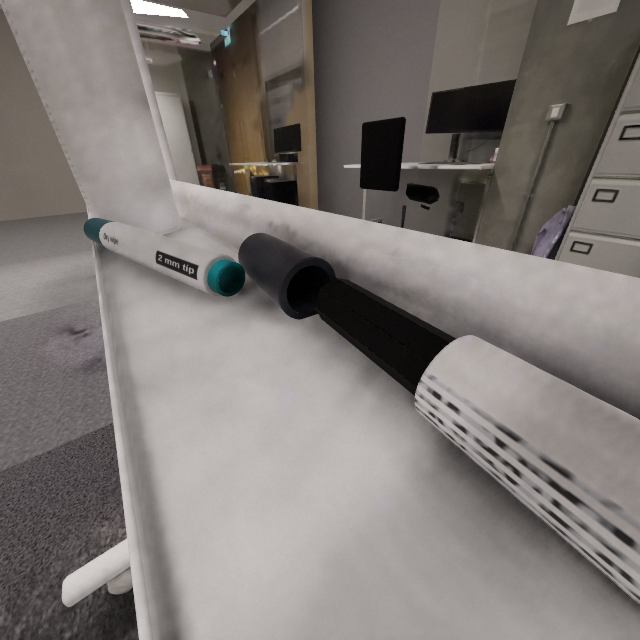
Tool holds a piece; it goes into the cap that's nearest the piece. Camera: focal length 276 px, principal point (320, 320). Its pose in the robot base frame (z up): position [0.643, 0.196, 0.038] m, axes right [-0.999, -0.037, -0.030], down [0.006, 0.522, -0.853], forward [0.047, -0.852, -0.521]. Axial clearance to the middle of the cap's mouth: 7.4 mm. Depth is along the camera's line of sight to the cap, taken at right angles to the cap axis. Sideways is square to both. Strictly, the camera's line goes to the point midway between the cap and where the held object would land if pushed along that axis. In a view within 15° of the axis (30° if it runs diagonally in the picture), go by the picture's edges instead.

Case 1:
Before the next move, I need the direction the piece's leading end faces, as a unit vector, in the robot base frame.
[0.54, -0.84, 0.00]

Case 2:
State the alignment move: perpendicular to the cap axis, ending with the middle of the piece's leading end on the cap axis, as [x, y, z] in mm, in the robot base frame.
[3.7, 2.5, 1.5]

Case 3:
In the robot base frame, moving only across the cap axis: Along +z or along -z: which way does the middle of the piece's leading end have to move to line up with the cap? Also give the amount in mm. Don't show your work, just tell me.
+z, 1.5 mm

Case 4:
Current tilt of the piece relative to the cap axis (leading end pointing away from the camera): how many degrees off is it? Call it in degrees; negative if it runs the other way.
+1

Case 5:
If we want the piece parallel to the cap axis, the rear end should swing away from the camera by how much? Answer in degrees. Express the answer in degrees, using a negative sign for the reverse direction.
+1

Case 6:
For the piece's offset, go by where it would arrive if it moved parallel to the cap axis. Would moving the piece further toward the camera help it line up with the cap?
Yes

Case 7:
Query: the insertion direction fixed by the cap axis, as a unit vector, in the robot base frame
[0.56, -0.83, 0.00]
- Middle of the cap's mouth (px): (308, 289)
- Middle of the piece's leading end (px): (334, 299)
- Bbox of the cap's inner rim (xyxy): [286, 265, 330, 312]
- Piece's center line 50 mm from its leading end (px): (509, 418)
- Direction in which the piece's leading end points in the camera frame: [-0.51, -0.43, 0.74]
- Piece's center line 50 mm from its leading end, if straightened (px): (511, 417)
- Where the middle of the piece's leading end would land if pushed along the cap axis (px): (321, 290)
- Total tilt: 1°
